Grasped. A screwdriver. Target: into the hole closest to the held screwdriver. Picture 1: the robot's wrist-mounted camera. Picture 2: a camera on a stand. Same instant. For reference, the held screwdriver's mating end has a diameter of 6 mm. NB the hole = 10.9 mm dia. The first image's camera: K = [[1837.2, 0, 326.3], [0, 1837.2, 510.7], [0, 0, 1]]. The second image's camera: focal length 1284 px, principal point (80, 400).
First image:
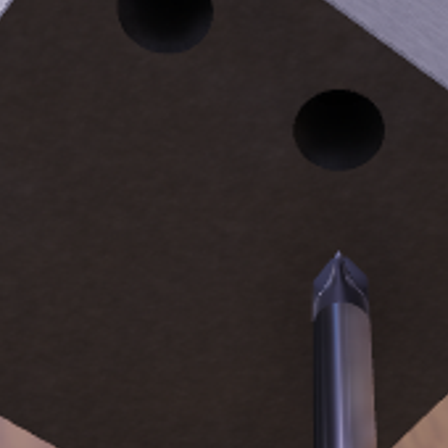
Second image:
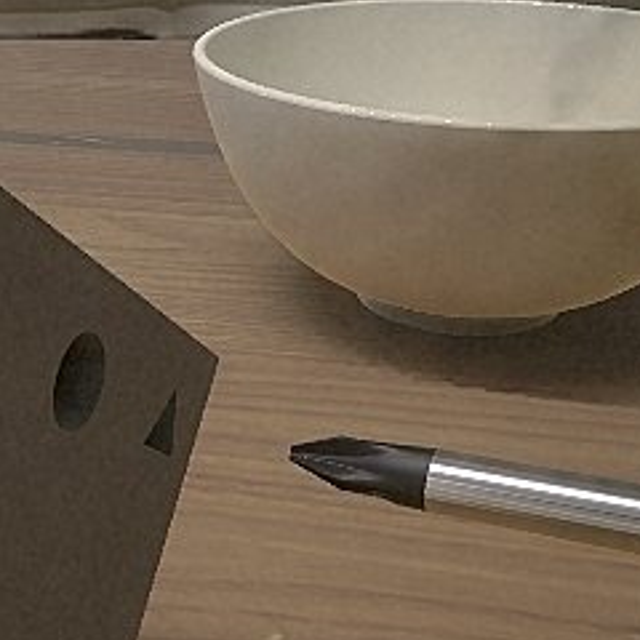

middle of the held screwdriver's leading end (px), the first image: (339, 258)
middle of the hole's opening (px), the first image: (338, 130)
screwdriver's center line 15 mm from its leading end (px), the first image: (341, 331)
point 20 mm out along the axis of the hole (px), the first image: (338, 221)
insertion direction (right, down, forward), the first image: [0.00, -0.66, 0.75]
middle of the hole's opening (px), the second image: (79, 382)
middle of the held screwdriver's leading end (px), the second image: (291, 453)
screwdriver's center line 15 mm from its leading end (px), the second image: (444, 482)
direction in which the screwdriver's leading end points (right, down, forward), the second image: [-0.86, -0.16, 0.48]
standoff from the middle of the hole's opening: 0.024 m
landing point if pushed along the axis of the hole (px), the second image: (80, 400)
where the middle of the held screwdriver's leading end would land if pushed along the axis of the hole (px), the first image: (339, 147)
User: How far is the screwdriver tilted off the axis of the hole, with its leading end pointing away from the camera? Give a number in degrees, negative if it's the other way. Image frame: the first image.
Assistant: 3
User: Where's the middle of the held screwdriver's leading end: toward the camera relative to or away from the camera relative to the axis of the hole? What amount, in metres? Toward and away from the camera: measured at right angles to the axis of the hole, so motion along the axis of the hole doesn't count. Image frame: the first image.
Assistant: away, 0.002 m
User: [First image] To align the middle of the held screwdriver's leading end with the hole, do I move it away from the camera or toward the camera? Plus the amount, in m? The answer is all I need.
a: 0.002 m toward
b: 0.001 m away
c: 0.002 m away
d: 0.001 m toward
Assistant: a
